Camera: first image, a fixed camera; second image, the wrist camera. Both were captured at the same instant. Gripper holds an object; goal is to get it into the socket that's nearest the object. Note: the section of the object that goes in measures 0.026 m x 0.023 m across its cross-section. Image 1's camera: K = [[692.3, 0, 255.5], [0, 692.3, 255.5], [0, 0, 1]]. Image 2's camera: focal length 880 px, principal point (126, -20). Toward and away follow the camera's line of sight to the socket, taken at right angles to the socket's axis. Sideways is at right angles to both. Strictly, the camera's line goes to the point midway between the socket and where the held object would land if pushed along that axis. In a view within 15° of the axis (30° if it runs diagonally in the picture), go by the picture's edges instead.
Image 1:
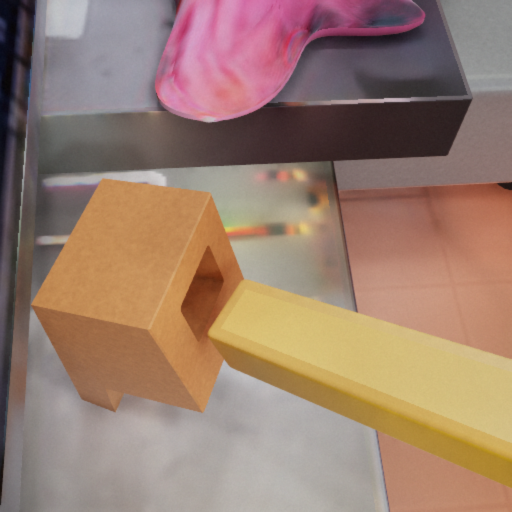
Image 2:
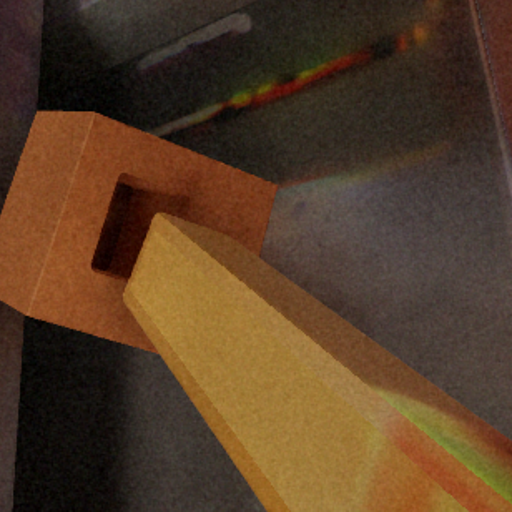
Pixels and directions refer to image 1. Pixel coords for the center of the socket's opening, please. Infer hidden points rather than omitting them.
(203, 294)
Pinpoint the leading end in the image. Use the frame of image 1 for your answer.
(233, 322)
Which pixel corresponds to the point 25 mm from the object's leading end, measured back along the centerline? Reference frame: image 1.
(294, 344)
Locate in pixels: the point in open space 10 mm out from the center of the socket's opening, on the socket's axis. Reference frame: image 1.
(229, 298)
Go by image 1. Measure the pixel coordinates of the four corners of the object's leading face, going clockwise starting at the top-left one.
(240, 276), (261, 311), (227, 367), (203, 334)
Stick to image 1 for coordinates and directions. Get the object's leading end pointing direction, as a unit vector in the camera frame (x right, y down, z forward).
[-0.81, -0.24, 0.53]
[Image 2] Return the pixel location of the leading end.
(175, 266)
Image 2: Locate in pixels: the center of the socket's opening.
(142, 232)
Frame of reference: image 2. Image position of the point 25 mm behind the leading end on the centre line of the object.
(209, 301)
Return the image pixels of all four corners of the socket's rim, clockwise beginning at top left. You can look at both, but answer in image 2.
(120, 170), (191, 197), (164, 294), (88, 270)
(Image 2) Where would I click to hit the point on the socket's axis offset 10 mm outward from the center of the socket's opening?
(159, 237)
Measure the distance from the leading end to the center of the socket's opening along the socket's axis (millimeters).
12
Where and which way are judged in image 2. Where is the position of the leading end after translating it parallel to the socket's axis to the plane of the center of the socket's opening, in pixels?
(152, 259)
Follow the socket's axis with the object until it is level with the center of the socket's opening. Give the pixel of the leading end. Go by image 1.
(201, 316)
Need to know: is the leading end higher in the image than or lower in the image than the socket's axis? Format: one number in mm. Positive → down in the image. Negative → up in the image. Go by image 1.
+8
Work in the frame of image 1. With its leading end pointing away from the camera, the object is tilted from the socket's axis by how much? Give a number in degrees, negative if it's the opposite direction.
+11.9
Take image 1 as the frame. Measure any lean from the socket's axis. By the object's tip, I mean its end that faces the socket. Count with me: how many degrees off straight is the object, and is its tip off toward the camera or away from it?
11.9 degrees, away from the camera.
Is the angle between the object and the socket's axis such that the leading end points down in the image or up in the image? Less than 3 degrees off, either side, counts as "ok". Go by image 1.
up
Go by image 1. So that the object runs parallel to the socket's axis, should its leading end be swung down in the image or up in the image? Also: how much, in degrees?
7.1 degrees down
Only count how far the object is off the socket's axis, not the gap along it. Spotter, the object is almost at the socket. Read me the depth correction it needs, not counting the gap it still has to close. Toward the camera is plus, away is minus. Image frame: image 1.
+2 mm
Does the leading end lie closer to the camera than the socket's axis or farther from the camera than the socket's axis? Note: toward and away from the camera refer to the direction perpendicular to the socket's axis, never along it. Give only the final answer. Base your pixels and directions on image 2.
farther
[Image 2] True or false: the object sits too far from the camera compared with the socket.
True
